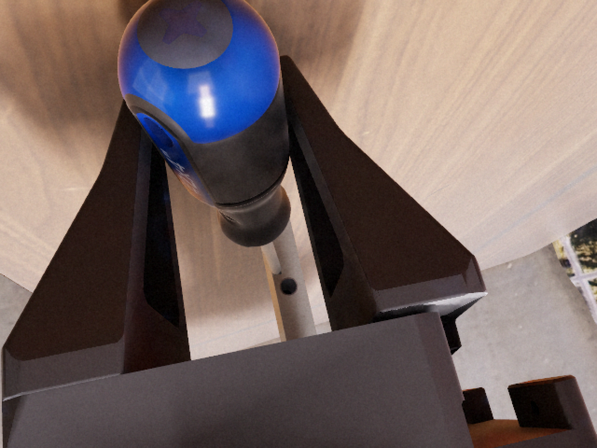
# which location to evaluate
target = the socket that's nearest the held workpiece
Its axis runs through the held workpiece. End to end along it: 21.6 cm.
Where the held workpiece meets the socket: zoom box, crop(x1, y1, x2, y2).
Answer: crop(230, 230, 330, 330)
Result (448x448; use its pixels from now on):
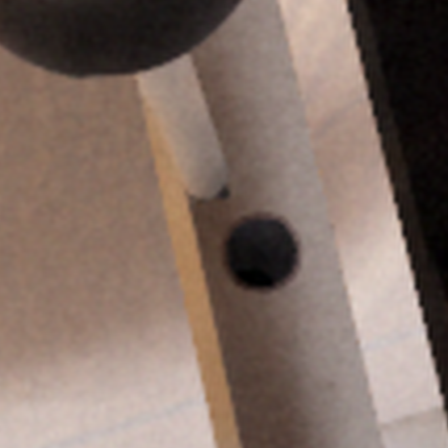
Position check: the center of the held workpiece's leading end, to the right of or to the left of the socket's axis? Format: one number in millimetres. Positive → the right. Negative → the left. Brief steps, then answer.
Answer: Leading end at [211, 192], socket at [261, 252]
Gap along the axis ≈ 9.8 mm
Pushed straight in, it lands at [207, 210]
Its miss has a component of 54.4 px to the left
Scale that way ≈ 7.59 px/mm
Offset = 54.4 / 7.59 = 7.2 mm
Answer: -7.2
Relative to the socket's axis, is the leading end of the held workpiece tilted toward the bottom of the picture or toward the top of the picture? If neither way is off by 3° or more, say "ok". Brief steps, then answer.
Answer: Leading end at [211, 192]
50 mm back along its center line: [175, 94]
If it were straight, that would be at [231, 80]
The difference has a component of 14.4 px toward the bottom of the picture
At about 8.79 px/mm, that's 14.4 / 8.79 = 1.6 mm
Its rear end leans asin(1.6 / 50) = 2° that way, so its leading end points toward the top of the picture
Answer: ok
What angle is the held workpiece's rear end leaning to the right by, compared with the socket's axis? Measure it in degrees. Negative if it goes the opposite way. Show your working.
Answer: Leading end at [211, 192]
50 mm back along its center line: [175, 94]
If it were straight, that would be at [231, 80]
The difference has a component of 56.4 px to the left
At about 9.26 px/mm, that's 56.4 / 9.26 = 6.1 mm
Its rear end leans asin(6.1 / 50) = 7° that way, so its leading end points to the right
Answer: -7
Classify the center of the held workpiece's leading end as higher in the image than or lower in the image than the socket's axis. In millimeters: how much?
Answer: 5.5 mm higher
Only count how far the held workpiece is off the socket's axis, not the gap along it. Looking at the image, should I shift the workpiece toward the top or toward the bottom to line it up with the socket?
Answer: Shift it toward the bottom of the image.
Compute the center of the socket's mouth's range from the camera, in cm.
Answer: 31.2 cm
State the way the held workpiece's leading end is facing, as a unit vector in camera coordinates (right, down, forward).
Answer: [0.04, 0.30, 0.95]
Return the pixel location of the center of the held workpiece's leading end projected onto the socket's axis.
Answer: [266, 235]
